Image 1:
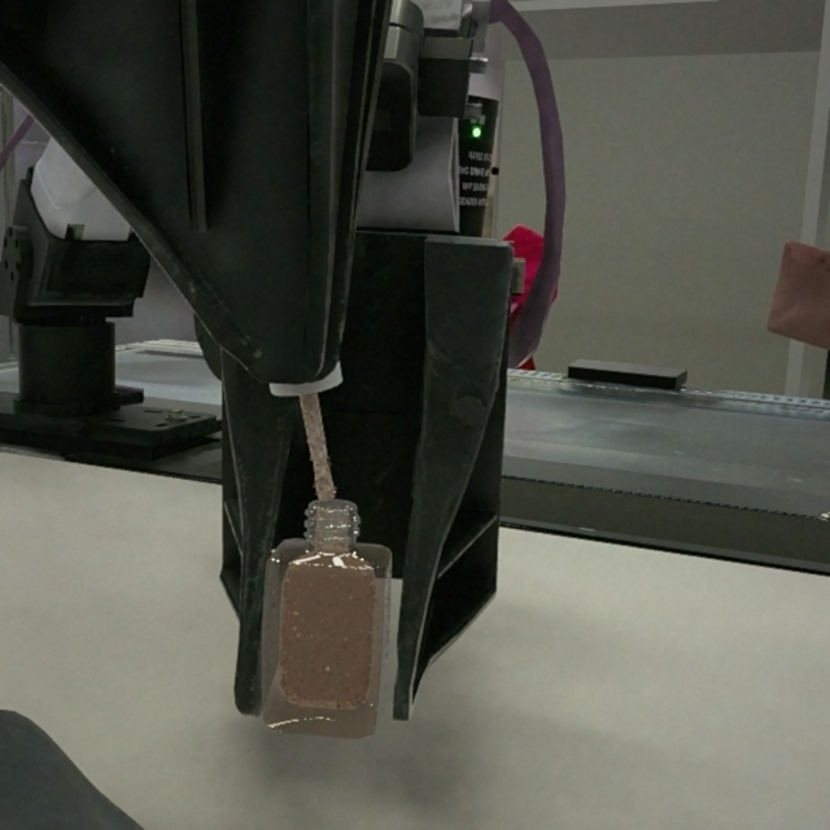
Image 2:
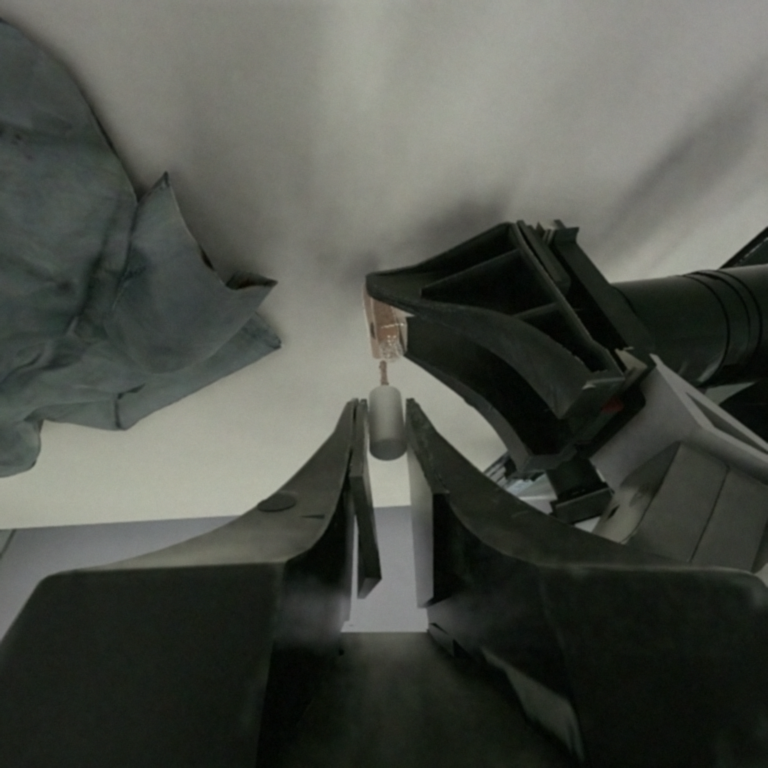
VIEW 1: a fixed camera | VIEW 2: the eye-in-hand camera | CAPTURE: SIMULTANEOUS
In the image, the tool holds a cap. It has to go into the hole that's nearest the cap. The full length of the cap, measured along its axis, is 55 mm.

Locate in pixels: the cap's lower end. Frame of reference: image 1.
(328, 500)
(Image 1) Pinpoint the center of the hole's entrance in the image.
(332, 505)
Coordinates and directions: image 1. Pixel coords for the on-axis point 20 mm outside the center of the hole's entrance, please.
(334, 414)
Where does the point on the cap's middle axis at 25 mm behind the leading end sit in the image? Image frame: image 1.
(308, 386)
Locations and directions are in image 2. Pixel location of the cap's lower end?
(382, 362)
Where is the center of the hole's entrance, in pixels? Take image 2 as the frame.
(392, 357)
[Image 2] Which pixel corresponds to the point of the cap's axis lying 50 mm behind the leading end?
(387, 442)
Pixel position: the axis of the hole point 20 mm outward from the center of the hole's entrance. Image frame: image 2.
(398, 388)
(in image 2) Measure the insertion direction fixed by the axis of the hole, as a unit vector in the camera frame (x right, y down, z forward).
[-0.14, -0.78, 0.61]
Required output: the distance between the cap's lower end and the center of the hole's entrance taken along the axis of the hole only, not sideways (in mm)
2 mm
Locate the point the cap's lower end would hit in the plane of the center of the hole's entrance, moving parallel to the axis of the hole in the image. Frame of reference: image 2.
(382, 359)
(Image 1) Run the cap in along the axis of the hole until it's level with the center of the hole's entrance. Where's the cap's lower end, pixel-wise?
(328, 511)
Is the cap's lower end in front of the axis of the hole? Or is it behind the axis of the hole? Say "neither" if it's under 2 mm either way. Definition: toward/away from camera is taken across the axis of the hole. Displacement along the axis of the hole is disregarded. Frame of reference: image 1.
In front
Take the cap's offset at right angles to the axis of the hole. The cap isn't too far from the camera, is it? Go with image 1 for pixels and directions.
No, it isn't.
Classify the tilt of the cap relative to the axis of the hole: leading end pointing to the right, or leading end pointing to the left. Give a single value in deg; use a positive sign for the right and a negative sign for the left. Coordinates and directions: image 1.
11
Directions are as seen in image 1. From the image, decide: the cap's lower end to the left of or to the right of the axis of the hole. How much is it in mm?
Left, 1 mm
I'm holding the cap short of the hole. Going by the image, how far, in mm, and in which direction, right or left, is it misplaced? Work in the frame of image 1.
1 mm, left
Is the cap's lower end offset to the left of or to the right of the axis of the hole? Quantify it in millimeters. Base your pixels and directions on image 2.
Left, 5 mm
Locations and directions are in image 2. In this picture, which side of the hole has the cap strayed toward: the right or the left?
It has strayed toward the left.
